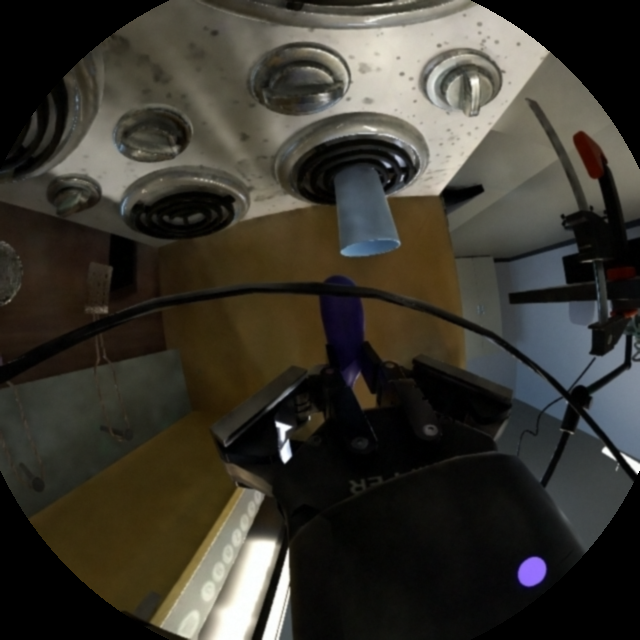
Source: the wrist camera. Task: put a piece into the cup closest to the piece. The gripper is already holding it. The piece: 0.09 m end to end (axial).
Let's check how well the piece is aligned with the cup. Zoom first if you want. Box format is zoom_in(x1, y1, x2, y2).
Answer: zoom_in(230, 190, 450, 410)
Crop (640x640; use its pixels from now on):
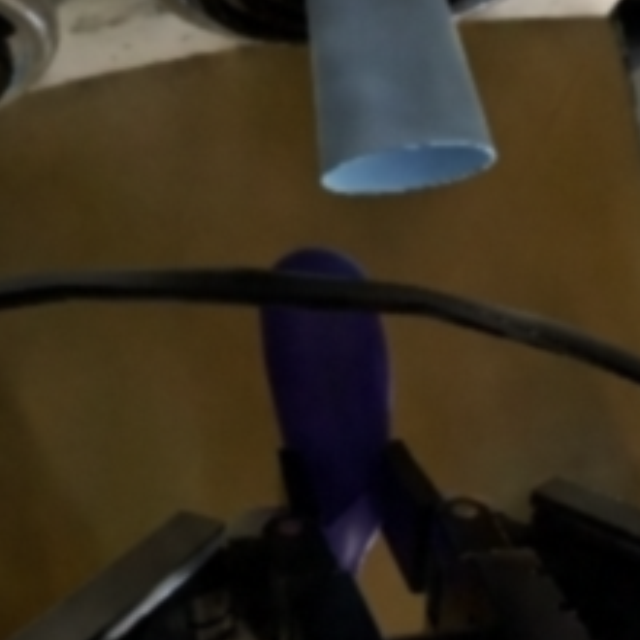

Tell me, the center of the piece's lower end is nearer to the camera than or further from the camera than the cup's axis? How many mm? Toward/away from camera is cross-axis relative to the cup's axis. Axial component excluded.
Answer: Can't tell exactly from this view: probably between 14 mm nearer and 0 mm. I'd look again from closer, or from another side.

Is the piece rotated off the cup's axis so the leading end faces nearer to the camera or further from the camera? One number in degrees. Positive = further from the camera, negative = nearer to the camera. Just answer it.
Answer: 14

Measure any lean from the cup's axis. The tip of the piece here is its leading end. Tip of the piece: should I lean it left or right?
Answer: Right.

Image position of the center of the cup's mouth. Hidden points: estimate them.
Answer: (408, 170)

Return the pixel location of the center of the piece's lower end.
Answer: (306, 251)

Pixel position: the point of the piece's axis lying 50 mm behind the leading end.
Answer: (336, 438)

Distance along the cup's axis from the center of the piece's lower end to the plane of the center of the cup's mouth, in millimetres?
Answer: 19 mm

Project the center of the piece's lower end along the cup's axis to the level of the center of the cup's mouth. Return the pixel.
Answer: (296, 182)

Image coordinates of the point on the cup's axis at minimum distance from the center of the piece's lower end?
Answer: (420, 238)
